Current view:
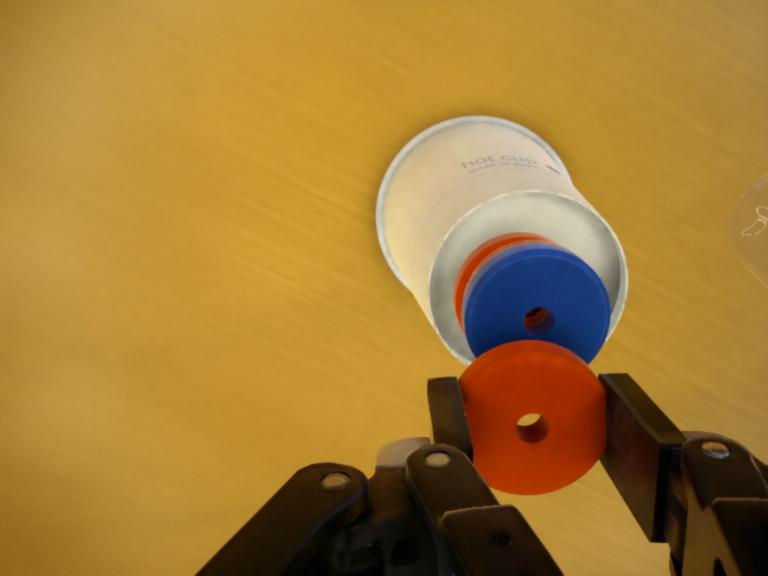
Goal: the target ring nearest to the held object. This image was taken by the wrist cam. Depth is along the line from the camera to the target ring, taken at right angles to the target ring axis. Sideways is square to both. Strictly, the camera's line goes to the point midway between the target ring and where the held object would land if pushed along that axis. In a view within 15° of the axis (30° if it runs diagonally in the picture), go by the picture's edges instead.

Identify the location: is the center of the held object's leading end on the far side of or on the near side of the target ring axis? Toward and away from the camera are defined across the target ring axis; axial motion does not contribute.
far side
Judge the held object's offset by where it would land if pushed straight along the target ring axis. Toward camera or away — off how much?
13.4 mm away from the camera.
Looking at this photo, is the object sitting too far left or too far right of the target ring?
It's sitting too far left.
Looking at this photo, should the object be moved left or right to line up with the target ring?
It should be moved right.
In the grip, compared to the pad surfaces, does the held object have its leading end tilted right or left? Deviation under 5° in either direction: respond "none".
none
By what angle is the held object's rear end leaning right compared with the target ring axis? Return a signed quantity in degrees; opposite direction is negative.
-1
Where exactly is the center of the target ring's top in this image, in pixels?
(539, 322)
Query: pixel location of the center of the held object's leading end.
(524, 409)
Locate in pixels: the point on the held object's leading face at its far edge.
(556, 467)
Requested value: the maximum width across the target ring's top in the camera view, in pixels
148
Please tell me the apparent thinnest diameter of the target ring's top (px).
134
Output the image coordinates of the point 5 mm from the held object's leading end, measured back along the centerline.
(528, 418)
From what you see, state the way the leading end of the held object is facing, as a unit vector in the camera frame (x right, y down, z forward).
[0.00, -0.30, 0.96]
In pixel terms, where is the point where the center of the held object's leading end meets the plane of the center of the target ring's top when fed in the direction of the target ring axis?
(514, 388)
